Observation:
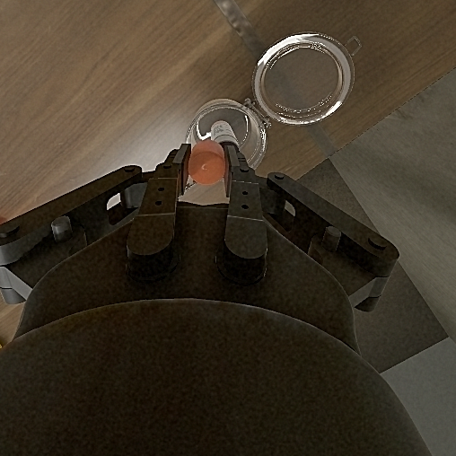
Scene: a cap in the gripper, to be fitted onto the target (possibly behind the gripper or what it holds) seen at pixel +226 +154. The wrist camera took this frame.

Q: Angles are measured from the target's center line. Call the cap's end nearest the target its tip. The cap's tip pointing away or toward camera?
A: toward
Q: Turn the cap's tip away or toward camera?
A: away
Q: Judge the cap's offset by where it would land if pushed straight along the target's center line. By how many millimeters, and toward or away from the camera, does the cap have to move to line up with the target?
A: 3 mm away from the camera.
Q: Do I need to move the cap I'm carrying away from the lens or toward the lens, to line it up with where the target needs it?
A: I need to move it away from the lens.
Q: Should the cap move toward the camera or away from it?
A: away
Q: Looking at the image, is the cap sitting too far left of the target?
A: Yes
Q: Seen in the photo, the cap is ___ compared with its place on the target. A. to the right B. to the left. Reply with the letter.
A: B
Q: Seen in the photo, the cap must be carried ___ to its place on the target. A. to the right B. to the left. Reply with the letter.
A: A
